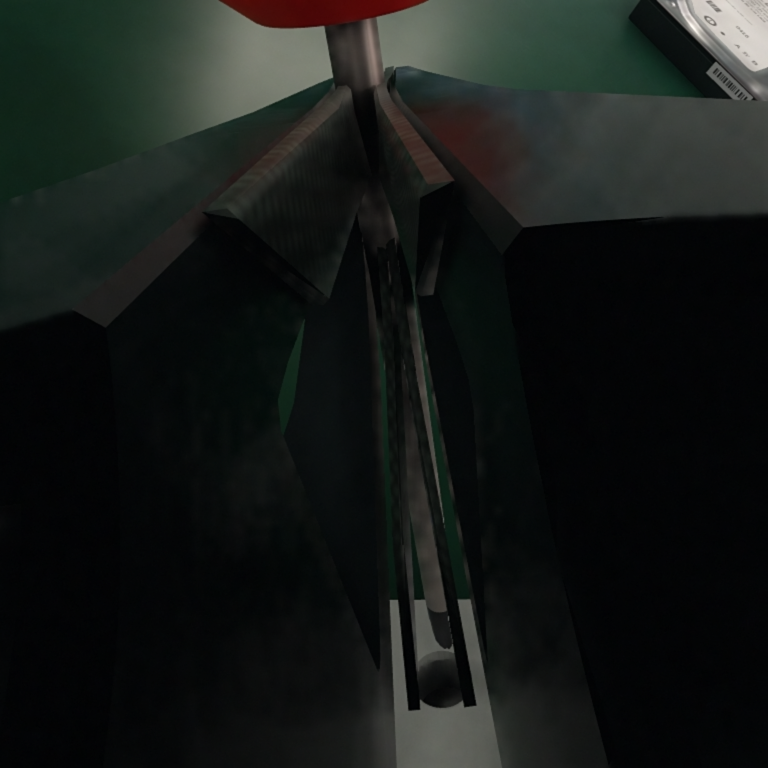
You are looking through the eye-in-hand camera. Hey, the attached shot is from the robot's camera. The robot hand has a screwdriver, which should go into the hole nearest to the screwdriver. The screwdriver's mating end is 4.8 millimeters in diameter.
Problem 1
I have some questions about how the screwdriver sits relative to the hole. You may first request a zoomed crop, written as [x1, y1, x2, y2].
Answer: [340, 540, 550, 750]
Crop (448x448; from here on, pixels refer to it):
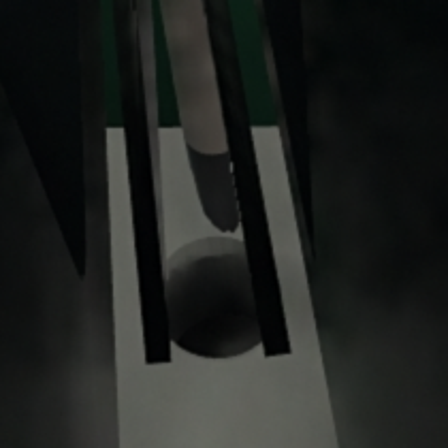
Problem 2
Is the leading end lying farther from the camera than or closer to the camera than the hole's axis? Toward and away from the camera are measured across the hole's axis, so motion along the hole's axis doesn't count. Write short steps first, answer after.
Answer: Leading end at (228, 227), hole at (217, 295)
Gap along the axis ≈ 4.4 mm
Pushed straight in, it lands at (232, 255)
Its miss has a component of 37.4 px farther from the camera
Scale that way ≈ 11.12 px/mm
Offset = 37.4 / 11.12 = 3.4 mm
=> farther
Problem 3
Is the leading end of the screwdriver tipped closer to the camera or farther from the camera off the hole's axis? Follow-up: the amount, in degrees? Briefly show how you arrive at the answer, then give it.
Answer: Leading end at (228, 227)
20 mm back along its center line: (206, 78)
If it were straight, that would be at (209, 81)
The difference has a component of 3.5 px farther from the camera
At about 11.08 px/mm, that's 3.5 / 11.08 = 0.3 mm
Its tail end leans asin(0.3 / 20) = 1° that way, so its leading end points closer to the camera
=> closer, 1°
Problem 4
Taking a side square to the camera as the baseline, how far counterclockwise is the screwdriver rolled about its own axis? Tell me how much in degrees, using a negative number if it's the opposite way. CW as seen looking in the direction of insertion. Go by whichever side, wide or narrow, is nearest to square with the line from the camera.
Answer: -8
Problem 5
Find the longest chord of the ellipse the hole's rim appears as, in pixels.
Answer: 129 px
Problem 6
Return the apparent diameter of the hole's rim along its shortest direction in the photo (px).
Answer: 121 px
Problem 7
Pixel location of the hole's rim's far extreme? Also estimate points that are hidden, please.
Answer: (209, 236)
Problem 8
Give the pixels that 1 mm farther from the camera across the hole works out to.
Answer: 11.4
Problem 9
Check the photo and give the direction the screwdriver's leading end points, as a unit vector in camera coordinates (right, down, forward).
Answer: [0.14, 0.79, 0.60]
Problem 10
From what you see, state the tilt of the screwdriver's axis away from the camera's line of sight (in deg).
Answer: 32°
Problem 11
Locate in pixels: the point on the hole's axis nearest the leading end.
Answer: (212, 267)
